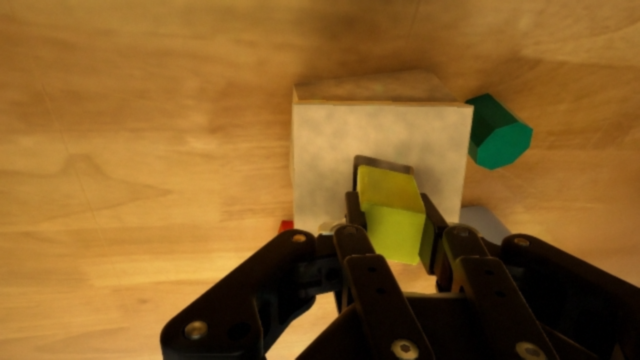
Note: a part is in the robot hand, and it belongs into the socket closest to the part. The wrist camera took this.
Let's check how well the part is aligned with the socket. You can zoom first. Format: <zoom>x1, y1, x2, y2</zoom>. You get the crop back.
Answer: <zoom>320, 130, 440, 250</zoom>
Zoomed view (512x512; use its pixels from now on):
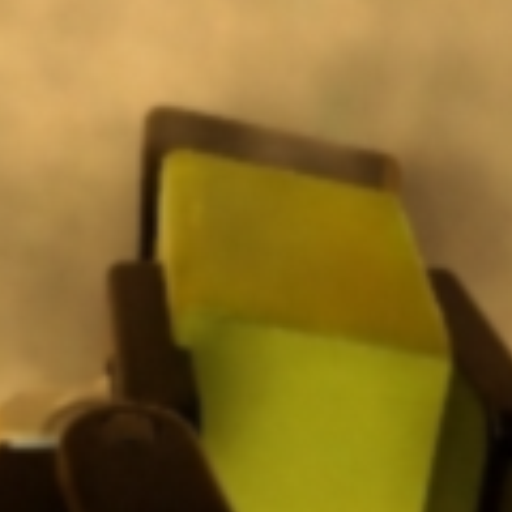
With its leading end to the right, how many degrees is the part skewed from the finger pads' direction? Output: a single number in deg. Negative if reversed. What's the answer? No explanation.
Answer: +2
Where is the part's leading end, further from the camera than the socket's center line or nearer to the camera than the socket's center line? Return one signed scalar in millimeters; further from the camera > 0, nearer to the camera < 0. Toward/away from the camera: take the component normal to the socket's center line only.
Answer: 0
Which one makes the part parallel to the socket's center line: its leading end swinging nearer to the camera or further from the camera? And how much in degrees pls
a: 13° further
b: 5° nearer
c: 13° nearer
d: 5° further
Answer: a
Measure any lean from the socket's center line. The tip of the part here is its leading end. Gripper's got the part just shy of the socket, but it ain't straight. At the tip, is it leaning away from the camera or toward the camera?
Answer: Toward
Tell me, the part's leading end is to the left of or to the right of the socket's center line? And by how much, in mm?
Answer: 0 mm
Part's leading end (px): (271,271)
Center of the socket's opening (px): (265,252)
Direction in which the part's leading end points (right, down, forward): [0.05, -0.50, 0.87]
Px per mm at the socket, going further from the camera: 7.5
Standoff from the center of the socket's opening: 8 mm
